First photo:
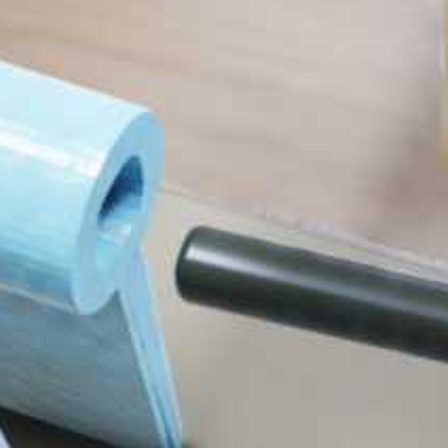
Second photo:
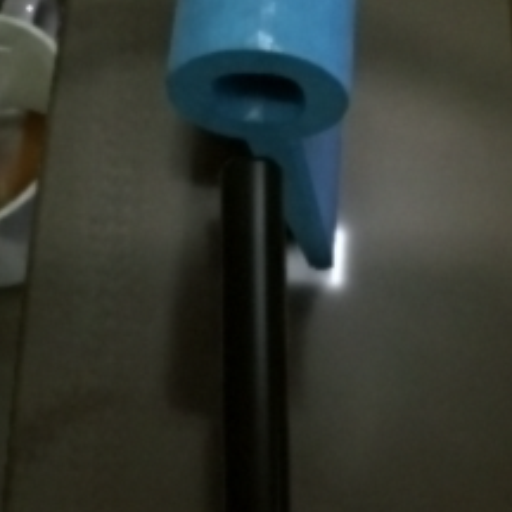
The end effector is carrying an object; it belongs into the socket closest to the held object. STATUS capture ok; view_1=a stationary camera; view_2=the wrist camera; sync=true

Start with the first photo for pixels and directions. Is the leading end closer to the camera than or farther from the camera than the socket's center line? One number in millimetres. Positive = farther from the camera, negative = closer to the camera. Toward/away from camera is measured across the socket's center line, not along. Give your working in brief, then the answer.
The first photo: leading end at (181, 260), socket at (118, 213)
The second photo: leading end at (251, 165), socket at (257, 98)
Let g be the gap along the axis, d the offset away from the first photo's camera, and s the offset downward in the first photo
s ≈ 2.7 mm
In the first photo it looks 7.9 mm out along the axis: 0.95 g + 0.3 d = 7.9
In the second photo it looks 0.1 mm across the axis (right is positive): 0.63 d - 0.78 s = 0.1
Solving: g = 7.2 mm, d = 3.5 mm
Answer: 3.5
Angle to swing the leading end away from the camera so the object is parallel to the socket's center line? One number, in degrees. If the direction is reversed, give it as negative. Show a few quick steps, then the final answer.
If it were straight, the object would be seen about 74° from end-on
It's seen about 77° from end-on
Its back end leans 77 - 74 = 3° farther from the camera, so its leading end points closer to the camera
Answer: 3
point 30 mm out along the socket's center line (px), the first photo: (382, 299)
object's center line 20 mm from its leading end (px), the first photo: (362, 303)
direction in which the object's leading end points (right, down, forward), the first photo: [-0.97, -0.22, 0.14]
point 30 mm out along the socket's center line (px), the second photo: (235, 327)
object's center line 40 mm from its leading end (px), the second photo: (257, 484)
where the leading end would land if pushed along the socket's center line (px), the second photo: (256, 116)
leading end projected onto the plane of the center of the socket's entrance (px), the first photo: (120, 240)
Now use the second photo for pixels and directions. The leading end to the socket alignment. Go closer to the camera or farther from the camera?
closer
